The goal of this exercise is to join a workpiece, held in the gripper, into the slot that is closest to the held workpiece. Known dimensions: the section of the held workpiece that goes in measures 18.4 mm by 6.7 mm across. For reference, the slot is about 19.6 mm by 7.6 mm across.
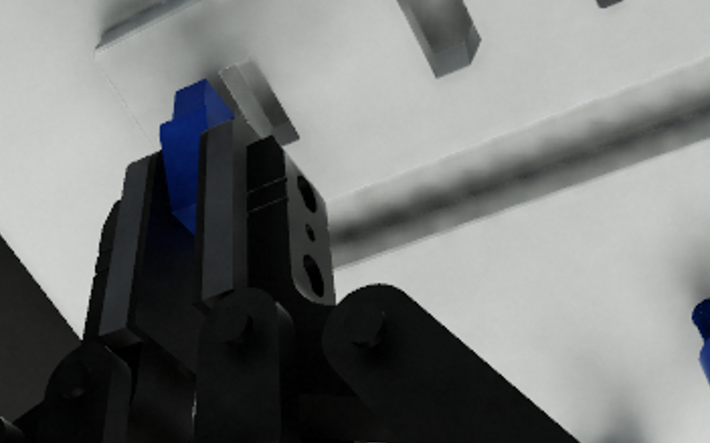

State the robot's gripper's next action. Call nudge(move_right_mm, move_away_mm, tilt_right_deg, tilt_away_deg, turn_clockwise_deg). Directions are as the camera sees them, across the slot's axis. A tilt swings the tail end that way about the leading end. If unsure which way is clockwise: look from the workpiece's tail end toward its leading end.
nudge(7.4, -2.8, -11, -12, -1)

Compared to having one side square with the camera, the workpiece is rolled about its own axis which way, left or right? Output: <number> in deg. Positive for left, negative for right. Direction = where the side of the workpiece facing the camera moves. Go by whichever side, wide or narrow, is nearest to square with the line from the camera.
33
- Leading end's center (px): (216, 117)
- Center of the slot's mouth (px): (260, 106)
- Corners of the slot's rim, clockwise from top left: (218, 72), (252, 56), (301, 139), (267, 153)
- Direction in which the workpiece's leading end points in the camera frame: [0.03, -0.67, 0.74]
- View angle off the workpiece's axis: 43°
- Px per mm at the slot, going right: 5.2
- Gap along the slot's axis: 5 mm
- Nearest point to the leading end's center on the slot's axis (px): (257, 117)
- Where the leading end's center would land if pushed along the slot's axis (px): (220, 106)
